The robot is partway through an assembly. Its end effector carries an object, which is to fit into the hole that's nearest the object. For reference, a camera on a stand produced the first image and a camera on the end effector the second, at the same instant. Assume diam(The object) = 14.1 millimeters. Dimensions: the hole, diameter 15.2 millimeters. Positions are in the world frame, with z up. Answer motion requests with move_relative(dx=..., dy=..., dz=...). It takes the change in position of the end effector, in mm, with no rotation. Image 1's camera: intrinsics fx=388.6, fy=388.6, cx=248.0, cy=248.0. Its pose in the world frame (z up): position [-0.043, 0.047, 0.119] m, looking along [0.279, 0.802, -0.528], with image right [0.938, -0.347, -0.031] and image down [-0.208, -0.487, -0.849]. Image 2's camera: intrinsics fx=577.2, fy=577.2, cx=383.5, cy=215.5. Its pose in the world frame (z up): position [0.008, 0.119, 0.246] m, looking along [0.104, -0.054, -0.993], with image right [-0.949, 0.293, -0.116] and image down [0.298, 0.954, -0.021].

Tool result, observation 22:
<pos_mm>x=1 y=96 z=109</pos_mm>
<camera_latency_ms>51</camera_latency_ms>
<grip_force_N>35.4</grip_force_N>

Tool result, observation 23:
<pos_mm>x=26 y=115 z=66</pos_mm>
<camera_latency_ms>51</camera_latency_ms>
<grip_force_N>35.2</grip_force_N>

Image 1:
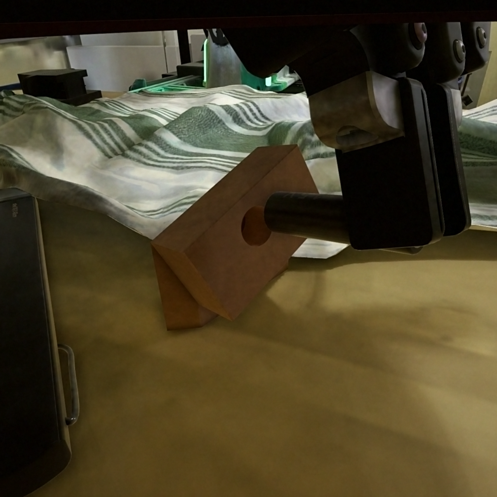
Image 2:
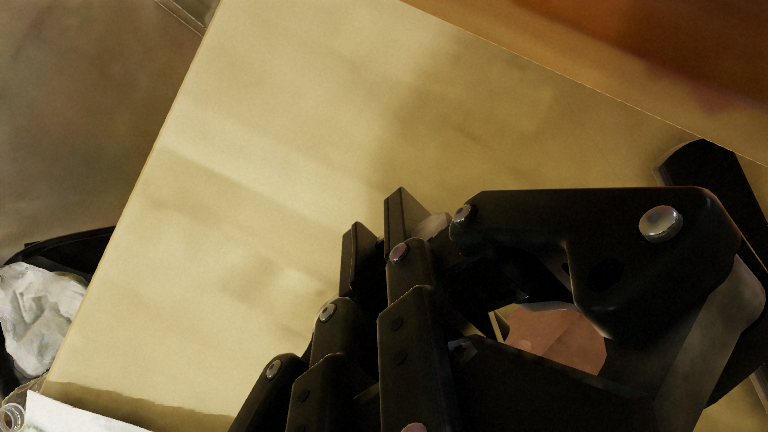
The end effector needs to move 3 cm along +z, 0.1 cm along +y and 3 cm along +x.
move_relative(dx=30, dy=1, dz=30)
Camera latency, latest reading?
51 ms
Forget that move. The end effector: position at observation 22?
x=1 y=96 z=109
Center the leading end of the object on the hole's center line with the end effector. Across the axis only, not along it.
move_relative(dx=0, dy=-2, dz=-6)
